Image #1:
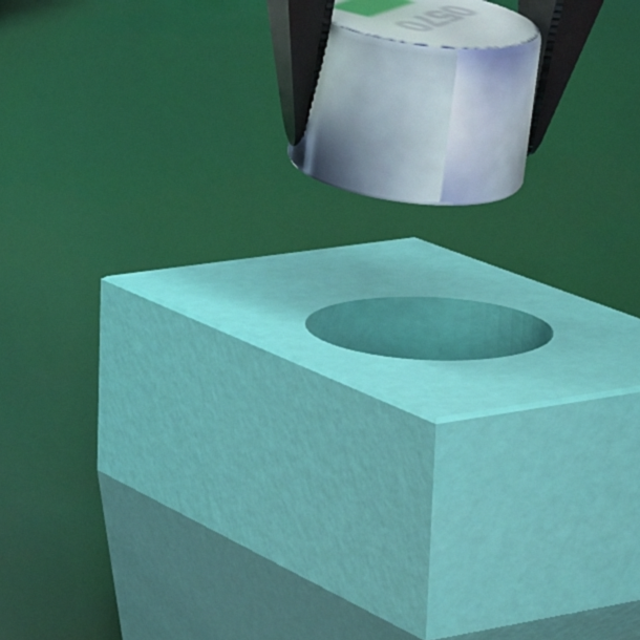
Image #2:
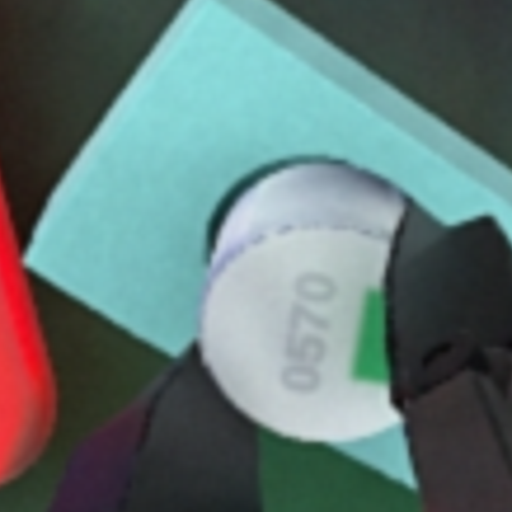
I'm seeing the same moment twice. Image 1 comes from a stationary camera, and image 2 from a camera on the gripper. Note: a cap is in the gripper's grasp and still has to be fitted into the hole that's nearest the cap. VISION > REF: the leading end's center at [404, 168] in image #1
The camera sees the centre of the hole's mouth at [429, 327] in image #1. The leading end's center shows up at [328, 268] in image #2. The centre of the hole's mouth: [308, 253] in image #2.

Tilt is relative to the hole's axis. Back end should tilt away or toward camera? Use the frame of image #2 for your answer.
away
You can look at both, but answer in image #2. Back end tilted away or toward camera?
toward
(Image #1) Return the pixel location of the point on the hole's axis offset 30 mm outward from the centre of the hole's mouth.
[438, 117]
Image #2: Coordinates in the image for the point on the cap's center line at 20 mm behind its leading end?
[321, 333]
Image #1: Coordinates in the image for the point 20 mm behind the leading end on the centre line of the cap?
[424, 26]
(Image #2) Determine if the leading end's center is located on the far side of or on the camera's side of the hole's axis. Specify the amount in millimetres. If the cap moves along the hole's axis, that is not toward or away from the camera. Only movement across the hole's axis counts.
camera's side, 9.0 mm
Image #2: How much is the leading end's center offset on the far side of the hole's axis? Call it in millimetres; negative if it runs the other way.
-9.0
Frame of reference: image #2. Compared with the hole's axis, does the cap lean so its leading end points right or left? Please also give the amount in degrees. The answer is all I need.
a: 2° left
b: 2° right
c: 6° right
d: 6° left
c
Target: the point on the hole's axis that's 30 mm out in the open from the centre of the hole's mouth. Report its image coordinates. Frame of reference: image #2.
[320, 344]
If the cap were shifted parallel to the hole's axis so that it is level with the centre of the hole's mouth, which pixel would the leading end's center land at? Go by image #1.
[397, 341]
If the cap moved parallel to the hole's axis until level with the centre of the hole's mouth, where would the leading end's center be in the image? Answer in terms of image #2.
[317, 201]
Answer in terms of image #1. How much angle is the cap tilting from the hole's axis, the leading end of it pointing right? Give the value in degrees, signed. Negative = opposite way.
-5
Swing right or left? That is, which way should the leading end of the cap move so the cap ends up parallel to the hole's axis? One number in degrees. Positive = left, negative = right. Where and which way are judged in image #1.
-5
